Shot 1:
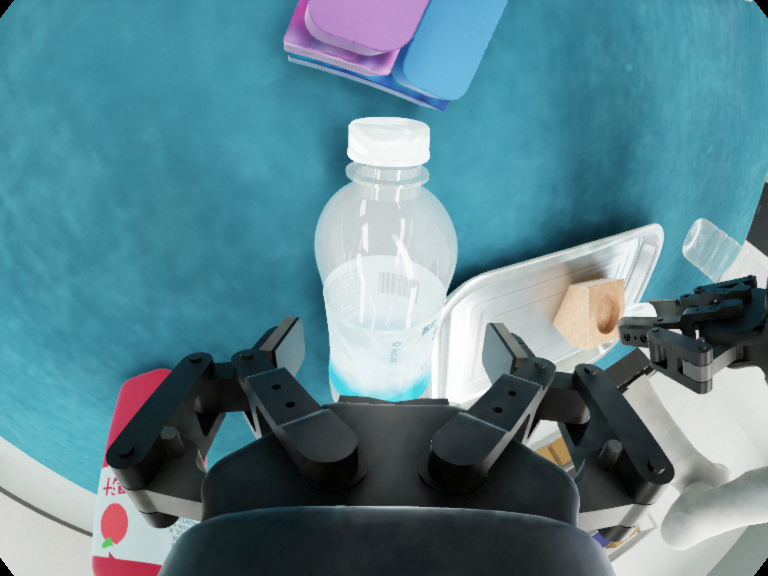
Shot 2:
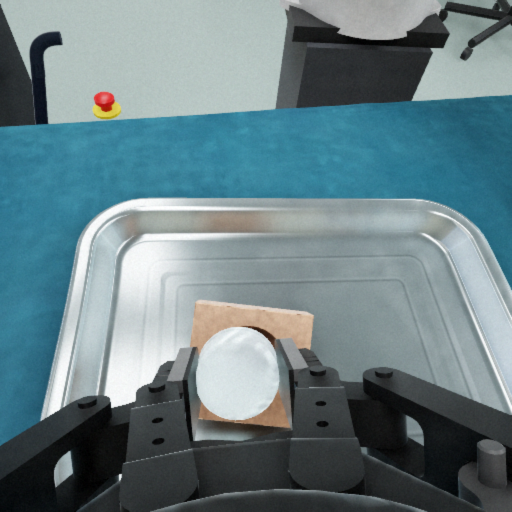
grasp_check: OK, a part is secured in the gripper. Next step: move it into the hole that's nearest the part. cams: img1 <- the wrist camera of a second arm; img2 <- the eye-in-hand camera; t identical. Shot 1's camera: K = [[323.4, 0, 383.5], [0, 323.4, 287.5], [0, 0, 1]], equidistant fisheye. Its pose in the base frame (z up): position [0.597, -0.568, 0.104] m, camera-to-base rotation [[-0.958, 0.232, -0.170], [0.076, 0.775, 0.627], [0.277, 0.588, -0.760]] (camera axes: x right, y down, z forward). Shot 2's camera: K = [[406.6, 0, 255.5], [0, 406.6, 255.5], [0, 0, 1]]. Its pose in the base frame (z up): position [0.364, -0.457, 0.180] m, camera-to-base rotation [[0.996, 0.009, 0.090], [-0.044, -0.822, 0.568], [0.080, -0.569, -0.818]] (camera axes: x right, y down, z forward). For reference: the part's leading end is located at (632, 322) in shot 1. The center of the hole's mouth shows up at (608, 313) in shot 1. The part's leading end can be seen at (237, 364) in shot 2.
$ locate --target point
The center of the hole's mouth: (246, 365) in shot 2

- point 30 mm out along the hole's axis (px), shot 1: (635, 318)
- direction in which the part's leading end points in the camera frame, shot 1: [-0.18, 0.06, 0.98]
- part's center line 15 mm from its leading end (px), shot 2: (239, 379)
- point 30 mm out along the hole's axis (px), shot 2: (248, 382)
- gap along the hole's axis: 24 mm
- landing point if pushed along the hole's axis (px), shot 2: (237, 352)
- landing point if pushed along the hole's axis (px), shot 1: (611, 318)

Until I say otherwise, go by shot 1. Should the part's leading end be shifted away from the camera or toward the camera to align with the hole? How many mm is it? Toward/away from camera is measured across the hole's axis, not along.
toward, 6 mm

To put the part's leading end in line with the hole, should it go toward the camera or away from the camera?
toward

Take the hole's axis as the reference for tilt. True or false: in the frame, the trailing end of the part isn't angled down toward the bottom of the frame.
True

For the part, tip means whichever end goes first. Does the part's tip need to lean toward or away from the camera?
It needs to lean toward the camera.

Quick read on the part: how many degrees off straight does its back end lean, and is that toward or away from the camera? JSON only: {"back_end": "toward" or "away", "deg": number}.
{"back_end": "toward", "deg": 5}

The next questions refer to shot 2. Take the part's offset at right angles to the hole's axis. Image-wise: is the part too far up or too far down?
Too far up

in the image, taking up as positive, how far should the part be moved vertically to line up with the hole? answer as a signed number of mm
-6 mm
